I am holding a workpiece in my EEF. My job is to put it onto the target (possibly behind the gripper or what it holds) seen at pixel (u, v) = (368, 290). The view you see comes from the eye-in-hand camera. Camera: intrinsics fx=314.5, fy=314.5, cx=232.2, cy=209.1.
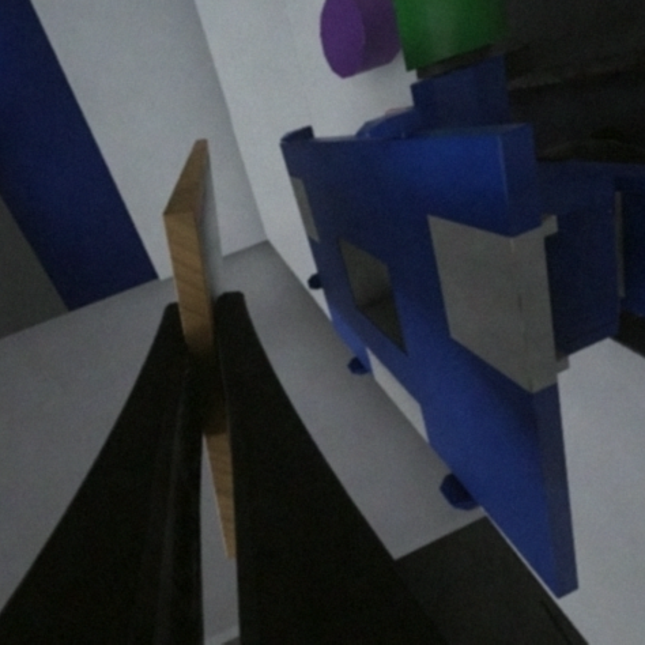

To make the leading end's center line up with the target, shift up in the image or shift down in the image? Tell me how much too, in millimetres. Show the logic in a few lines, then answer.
Leading end at (221, 292), target at (368, 290)
Gap along the axis ≈ 50.0 mm
Pushed straight on, it lands at (334, 248)
Its miss has a component of 51.6 px up in the image
Scale that way ≈ 2.71 px/mm
Offset = 51.6 / 2.71 = 19.0 mm
Final answer: down, 19.0 mm
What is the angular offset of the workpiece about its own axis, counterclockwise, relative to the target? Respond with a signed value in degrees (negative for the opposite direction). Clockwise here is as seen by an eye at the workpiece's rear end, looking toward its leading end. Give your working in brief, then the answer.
Across its leading end, its midline runs from (203, 157) to (235, 393)
Matched to the target, that would run from (204, 155) to (236, 405)
So it's rolled about 7° clockwise
Final answer: -7
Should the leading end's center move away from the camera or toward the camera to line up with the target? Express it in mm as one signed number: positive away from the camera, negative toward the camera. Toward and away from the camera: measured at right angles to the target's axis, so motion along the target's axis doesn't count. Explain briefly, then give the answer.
Leading end at (221, 292), target at (368, 290)
Gap along the axis ≈ 50.0 mm
Pushed straight on, it lands at (334, 248)
Its miss has a component of 11.3 px away from the camera
Scale that way ≈ 0.89 px/mm
Offset = 11.3 / 0.89 = 12.7 mm
Final answer: -12.7
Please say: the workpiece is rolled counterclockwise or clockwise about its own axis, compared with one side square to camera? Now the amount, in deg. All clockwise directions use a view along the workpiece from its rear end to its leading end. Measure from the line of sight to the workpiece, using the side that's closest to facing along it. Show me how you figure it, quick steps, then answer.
Across its leading end, its midline runs from (203, 157) to (235, 393)
Square to the camera, that would run from (208, 166) to (238, 449)
So it's rolled about 34° clockwise
Final answer: clockwise, 34°
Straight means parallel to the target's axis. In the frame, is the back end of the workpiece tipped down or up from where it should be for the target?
up
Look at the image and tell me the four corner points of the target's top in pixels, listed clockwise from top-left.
(277, 142), (500, 133), (560, 605), (334, 330)
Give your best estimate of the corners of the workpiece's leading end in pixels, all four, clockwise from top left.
(207, 138), (229, 316), (247, 556), (194, 210)
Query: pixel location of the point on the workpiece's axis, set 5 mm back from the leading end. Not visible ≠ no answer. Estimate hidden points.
(209, 294)
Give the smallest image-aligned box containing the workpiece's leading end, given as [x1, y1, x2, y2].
[194, 138, 247, 556]
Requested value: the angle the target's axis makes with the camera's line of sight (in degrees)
70°
